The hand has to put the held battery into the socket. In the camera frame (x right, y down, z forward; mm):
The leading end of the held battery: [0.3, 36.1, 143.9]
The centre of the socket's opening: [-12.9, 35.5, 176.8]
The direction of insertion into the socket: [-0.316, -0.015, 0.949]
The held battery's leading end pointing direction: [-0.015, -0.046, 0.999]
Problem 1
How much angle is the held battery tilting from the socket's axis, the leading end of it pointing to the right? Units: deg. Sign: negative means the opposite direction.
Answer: 18
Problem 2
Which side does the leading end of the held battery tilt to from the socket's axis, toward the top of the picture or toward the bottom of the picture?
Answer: Up
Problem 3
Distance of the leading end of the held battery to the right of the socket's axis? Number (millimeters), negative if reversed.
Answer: 2.2
